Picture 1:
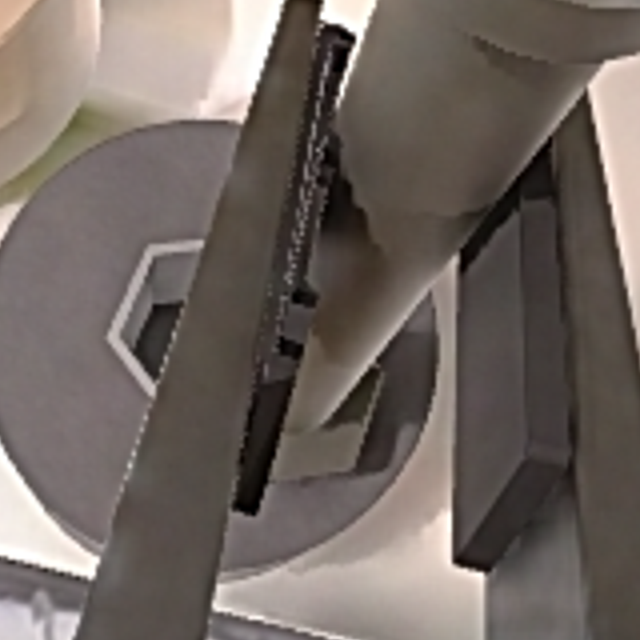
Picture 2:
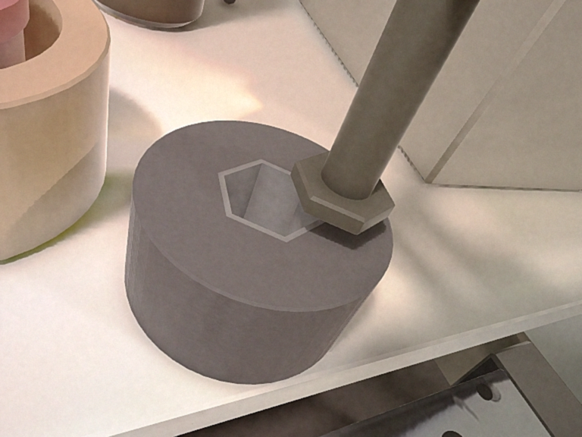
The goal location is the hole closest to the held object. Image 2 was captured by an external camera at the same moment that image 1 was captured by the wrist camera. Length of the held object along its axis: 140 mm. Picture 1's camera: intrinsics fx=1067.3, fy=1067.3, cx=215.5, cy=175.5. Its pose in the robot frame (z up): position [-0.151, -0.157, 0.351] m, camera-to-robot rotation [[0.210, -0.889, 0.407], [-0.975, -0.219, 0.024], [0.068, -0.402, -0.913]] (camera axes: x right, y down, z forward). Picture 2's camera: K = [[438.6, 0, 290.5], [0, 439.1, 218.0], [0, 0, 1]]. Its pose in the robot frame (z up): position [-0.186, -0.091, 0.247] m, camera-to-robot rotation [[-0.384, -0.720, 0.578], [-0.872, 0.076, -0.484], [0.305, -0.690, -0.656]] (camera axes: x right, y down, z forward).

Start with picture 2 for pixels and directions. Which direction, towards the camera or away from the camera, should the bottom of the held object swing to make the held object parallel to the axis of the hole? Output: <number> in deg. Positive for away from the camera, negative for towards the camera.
1
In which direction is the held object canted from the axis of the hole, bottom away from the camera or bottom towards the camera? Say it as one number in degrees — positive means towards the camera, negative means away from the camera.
1
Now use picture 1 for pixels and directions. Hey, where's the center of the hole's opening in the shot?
(210, 325)
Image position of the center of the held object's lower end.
(284, 394)
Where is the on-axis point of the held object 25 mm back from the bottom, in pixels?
(307, 356)
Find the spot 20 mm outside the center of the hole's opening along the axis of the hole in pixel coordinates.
(218, 293)
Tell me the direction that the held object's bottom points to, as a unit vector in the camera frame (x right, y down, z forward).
[-0.08, 0.42, 0.91]
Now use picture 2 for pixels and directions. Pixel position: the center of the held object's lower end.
(338, 198)
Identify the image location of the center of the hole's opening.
(272, 197)
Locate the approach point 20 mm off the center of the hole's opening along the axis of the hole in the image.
(290, 149)
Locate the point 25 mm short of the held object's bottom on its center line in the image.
(371, 133)
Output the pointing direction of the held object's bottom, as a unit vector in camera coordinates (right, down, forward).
[-0.31, 0.70, 0.64]
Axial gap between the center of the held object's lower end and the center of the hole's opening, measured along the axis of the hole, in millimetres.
10.1 mm
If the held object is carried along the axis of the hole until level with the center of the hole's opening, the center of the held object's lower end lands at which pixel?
(326, 219)
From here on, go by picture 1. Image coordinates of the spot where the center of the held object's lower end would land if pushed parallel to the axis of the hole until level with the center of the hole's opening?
(277, 405)
